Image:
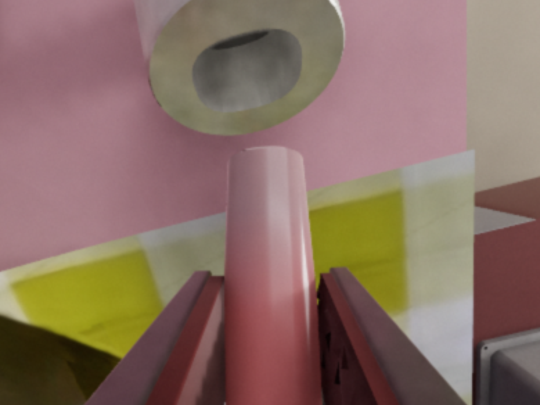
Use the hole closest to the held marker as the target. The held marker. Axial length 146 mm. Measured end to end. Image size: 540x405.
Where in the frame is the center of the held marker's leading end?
(265, 159)

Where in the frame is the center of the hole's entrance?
(248, 76)

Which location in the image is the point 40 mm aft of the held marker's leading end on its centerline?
(271, 345)

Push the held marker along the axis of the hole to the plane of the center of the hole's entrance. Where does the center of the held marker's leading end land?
(251, 95)

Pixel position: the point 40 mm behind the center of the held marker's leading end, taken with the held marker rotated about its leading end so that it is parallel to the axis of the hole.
(305, 341)

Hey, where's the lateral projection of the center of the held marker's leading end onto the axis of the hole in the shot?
(263, 144)

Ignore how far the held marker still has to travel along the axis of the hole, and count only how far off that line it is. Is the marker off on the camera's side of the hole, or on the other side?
the other side

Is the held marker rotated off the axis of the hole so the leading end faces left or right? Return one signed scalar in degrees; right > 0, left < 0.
+10

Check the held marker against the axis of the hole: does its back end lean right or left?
Left

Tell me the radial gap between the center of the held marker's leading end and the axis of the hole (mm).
5.9 mm
